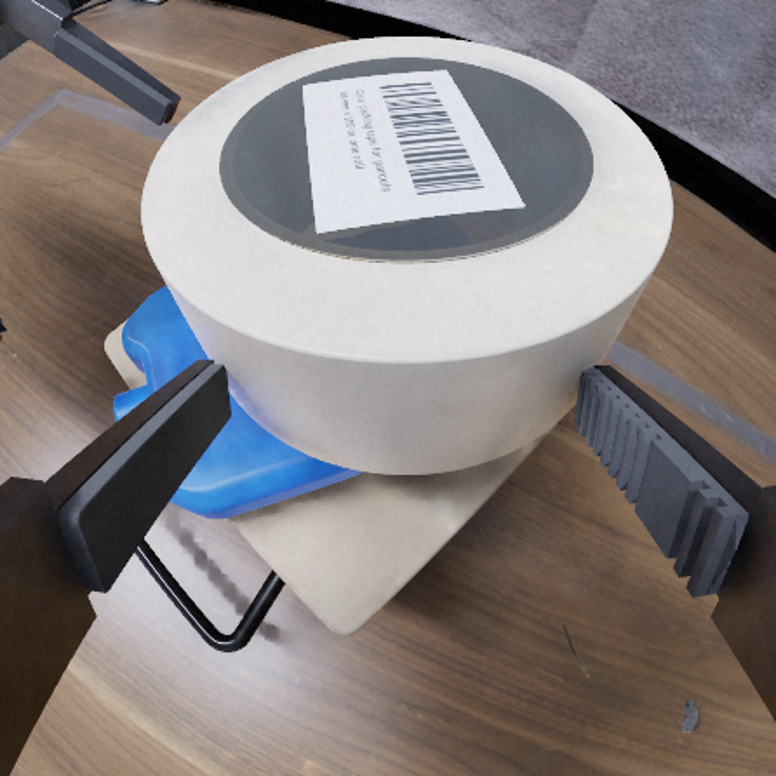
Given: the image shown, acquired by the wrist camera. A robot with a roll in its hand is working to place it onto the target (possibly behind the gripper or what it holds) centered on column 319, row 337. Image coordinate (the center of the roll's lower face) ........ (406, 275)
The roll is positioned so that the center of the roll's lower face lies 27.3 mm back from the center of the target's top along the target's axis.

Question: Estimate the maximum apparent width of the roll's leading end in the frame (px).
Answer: 401 px

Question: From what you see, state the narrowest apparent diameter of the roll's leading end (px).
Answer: 318 px

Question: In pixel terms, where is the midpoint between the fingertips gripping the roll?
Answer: (404, 392)

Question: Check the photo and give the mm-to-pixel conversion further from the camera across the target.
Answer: 2.7

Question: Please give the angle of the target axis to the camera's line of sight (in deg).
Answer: 29°

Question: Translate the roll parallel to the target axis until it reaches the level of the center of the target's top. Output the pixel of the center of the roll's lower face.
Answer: (396, 323)

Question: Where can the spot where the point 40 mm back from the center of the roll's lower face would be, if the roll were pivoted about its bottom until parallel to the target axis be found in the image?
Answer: (428, 172)

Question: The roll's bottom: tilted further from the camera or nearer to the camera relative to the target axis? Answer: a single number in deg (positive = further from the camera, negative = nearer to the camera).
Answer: -6

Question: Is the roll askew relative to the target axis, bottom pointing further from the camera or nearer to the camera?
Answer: nearer

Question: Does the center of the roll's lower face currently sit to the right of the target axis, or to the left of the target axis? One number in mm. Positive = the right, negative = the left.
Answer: 25.1

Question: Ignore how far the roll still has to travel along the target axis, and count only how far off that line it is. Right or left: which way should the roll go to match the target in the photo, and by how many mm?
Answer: Left, 25.1 mm

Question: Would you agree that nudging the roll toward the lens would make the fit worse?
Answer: No

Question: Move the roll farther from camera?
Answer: No

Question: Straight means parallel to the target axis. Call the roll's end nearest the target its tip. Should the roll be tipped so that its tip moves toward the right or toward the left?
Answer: Its tip should move toward the left.

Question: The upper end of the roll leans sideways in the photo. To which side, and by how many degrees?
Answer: Left, 7°
